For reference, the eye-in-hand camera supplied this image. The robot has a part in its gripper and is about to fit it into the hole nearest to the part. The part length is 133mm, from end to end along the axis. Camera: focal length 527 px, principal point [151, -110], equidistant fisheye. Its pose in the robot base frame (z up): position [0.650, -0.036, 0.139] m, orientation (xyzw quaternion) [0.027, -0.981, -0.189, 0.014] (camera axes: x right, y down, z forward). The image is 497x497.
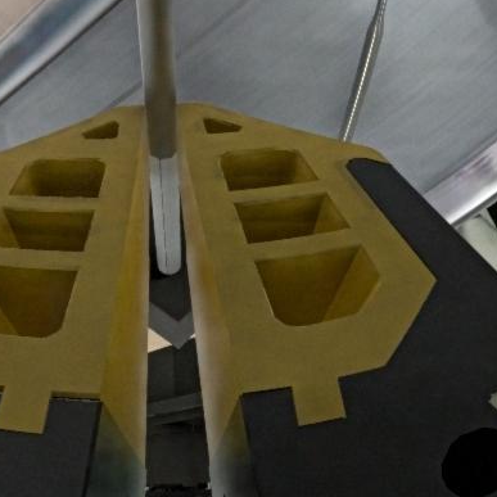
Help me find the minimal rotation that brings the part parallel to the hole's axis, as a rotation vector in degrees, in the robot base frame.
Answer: [0, 0, -1]
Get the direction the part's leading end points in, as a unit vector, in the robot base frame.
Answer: [-0.11, 0.99, 0.00]
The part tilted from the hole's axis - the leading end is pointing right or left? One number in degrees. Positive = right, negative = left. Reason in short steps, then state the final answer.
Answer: Leading end at [169, 266]
50 mm back along its center line: [162, 141]
If it were straight, that would be at [165, 140]
The difference has a component of 2.8 px left
At about 5.66 px/mm, that's 2.8 / 5.66 = 0.5 mm
Its back end leans asin(0.5 / 50) = 1° that way, so its leading end points right
Final answer: 1
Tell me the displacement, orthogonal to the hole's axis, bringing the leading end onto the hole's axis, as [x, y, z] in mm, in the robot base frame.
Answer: [3.1, 0.3, -1.7]
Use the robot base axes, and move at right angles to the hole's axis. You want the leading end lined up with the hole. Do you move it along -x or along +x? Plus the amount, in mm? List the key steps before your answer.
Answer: Move right ≈ -3.1 mm, along [-1.00, -0.10, -0.01]
Move farther from the camera ≈ 1.7 mm, along [0.01, 0.00, -1.00]
x: -3.1 × -1.0 + 1.7 × 0.01 = 3.1 mm
Final answer: 3.1 mm +x
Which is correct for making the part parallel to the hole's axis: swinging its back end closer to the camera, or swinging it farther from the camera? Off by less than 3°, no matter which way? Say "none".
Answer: none
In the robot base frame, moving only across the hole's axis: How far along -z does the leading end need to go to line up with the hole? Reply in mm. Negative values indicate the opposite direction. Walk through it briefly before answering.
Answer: Move right ≈ -3.1 mm, along [-1.00, -0.10, -0.01]
Move farther from the camera ≈ 1.7 mm, along [0.01, 0.00, -1.00]
z: -3.1 × -0.01 + 1.7 × -1.0 = -1.7 mm
Final answer: 1.7
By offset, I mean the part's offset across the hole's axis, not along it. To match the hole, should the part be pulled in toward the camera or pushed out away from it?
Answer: Pushed out
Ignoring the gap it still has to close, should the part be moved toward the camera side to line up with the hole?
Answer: No
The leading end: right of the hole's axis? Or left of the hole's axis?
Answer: right
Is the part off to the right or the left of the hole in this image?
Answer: The right
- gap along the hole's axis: 0.5 mm
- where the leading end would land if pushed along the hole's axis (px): [169, 266]
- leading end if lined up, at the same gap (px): [156, 261]
